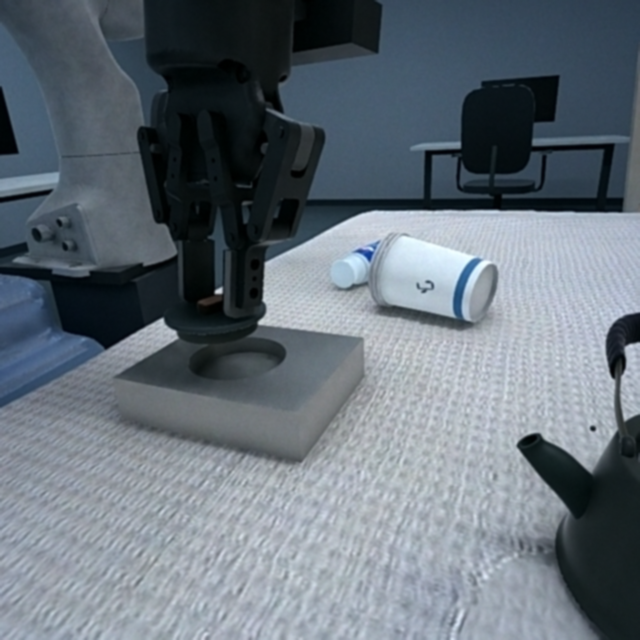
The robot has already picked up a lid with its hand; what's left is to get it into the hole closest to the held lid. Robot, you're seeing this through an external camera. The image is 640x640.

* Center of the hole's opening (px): [237, 356]
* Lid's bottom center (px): [217, 328]
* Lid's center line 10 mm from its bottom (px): [216, 313]
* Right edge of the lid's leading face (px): [258, 323]
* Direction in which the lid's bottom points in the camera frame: [0.03, 0.93, 0.36]
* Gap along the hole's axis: 24.0 mm
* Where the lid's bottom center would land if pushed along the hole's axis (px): [222, 363]
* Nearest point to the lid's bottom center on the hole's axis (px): [233, 322]
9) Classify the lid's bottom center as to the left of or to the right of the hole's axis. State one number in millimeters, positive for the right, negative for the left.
-9.9
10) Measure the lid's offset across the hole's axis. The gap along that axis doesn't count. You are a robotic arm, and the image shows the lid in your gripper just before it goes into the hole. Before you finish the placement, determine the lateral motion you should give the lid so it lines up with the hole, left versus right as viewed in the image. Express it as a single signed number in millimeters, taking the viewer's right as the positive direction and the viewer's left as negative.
+9.9 mm
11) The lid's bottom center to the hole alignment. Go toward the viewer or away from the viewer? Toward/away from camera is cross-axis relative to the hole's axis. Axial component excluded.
Away
